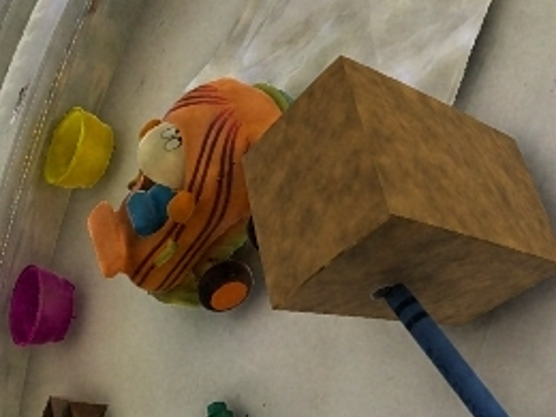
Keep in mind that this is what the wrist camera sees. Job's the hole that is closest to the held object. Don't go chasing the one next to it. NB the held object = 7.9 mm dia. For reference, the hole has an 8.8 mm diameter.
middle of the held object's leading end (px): (393,290)
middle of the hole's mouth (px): (386,292)
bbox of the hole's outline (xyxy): [372, 285, 400, 298]
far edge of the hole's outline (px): (387,297)
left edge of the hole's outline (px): (372,296)
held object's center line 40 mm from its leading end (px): (473,392)
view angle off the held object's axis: 65°
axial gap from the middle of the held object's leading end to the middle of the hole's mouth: 1.7 mm
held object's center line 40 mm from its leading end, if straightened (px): (431,415)
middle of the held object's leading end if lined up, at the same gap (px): (387,297)
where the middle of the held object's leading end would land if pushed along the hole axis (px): (391,285)
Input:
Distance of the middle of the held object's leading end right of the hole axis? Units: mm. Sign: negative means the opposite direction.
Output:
+2.2
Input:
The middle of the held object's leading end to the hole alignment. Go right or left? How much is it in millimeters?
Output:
left, 2.2 mm
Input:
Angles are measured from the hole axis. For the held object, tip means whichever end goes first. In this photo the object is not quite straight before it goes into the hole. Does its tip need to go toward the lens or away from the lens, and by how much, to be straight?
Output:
Toward the lens, 4°
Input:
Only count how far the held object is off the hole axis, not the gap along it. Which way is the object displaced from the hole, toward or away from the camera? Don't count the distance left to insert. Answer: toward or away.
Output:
toward
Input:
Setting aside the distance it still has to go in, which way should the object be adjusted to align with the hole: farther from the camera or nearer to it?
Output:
Farther
